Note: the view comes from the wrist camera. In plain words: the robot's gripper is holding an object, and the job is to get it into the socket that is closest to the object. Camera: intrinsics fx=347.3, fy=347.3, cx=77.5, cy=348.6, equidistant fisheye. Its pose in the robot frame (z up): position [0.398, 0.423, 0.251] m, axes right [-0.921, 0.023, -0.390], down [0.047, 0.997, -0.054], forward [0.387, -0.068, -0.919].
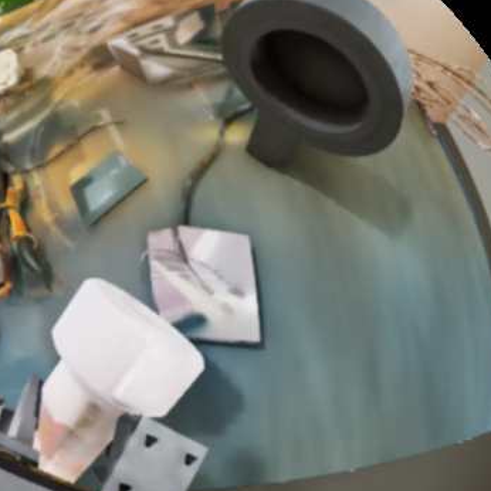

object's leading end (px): [150, 317]
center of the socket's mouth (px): [307, 84]
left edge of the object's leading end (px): [93, 276]
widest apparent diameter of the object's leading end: 142 px
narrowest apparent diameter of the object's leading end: 17 px
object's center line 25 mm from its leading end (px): [120, 356]
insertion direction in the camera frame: [0.57, -0.79, -0.20]
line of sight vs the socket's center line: 44°
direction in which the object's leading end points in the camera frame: [0.55, -0.78, -0.31]
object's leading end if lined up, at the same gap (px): [148, 316]
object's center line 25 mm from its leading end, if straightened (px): [120, 357]
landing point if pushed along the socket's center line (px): [299, 99]
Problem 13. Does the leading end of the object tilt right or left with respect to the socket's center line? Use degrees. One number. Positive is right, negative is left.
0
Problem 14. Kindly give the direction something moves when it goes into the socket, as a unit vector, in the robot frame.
[-0.64, -0.77, 0.00]
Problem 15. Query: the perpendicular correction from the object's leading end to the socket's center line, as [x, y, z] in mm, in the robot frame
[-2.5, 2.1, 16.2]
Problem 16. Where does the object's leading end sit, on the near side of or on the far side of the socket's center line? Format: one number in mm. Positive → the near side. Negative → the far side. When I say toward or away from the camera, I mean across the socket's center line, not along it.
-16.5
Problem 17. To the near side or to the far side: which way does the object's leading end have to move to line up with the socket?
near side
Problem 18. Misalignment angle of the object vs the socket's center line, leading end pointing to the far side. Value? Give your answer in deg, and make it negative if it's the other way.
-7
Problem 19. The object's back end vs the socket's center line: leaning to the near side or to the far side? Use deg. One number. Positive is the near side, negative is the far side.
-7
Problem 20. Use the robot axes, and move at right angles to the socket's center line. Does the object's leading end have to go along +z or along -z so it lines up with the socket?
+z
